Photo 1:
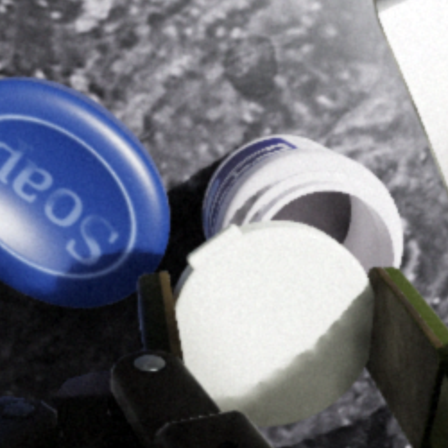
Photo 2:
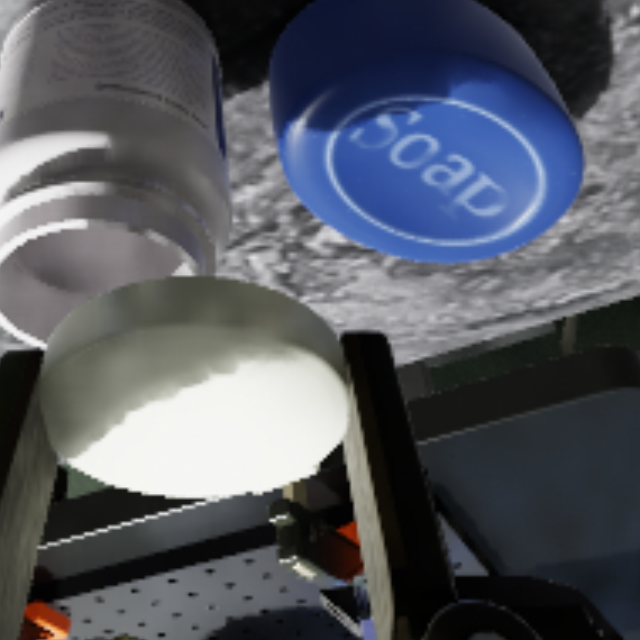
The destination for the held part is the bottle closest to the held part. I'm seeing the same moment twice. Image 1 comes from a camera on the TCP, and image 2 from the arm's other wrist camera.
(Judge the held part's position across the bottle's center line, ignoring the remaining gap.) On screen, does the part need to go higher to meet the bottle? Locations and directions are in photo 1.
Yes
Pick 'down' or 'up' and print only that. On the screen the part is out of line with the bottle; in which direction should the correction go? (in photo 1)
up
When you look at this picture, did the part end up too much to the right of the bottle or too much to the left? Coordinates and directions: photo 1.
left
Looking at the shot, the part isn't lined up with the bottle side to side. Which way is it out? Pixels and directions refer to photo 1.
Left
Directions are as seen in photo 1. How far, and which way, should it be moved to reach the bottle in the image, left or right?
16.3 mm right
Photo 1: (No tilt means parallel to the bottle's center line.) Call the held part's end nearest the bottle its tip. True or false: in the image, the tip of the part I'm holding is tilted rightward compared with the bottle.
False
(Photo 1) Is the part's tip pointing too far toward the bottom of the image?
No
